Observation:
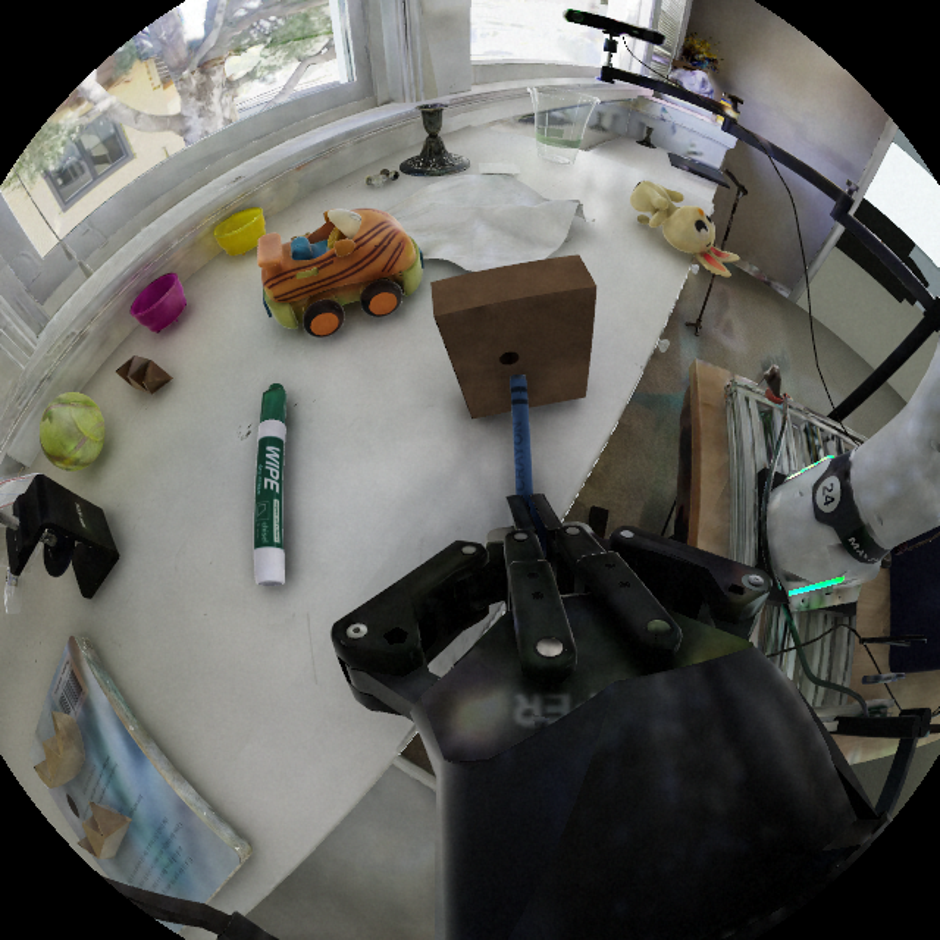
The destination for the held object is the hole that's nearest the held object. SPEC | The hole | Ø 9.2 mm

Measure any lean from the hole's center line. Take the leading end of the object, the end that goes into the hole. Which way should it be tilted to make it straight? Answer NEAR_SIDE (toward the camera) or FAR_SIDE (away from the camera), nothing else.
FAR_SIDE

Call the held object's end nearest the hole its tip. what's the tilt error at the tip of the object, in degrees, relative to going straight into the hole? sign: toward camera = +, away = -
+21°

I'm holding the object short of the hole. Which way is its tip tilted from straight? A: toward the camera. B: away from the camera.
A

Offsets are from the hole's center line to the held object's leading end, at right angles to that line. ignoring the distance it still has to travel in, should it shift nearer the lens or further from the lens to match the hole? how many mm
nearer the lens, 8 mm

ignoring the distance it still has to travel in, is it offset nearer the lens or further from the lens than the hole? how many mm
further from the lens, 8 mm

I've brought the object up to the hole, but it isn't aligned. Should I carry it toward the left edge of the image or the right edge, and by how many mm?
The left edge, 2 mm

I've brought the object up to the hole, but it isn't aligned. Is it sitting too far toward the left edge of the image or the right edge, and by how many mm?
The right edge, 2 mm

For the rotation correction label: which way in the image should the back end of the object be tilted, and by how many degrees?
Right, 9°

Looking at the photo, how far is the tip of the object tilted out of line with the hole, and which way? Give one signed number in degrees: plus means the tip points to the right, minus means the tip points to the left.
9°
